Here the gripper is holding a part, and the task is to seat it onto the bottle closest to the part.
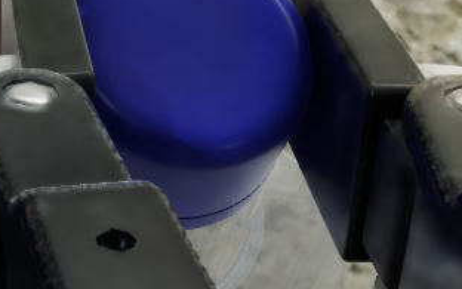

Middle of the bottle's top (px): [171, 162]
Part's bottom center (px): [161, 123]
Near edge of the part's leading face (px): [141, 227]
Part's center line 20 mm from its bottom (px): [188, 48]
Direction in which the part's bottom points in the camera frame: [-0.01, 0.55, 0.84]
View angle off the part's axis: 28 degrees
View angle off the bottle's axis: 21 degrees
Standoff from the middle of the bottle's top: 8.3 mm
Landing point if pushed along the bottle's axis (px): [156, 147]
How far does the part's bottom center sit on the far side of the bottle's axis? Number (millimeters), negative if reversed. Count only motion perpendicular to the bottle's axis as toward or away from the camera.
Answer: 1.7
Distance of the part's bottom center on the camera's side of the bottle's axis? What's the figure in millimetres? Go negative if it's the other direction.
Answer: -1.7
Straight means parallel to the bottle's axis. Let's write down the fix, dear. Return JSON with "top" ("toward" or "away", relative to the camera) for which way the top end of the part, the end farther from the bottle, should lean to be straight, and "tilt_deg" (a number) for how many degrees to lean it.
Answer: {"top": "toward", "tilt_deg": 5}
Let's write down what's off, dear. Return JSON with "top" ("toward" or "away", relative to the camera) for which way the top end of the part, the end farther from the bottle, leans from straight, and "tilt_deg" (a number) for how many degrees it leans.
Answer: {"top": "away", "tilt_deg": 5}
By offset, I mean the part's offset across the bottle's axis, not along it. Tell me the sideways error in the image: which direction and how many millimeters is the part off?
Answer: Left, 2.3 mm
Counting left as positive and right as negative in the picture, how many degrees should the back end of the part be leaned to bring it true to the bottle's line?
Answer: 4°
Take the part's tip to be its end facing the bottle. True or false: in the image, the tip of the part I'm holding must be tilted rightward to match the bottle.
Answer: True
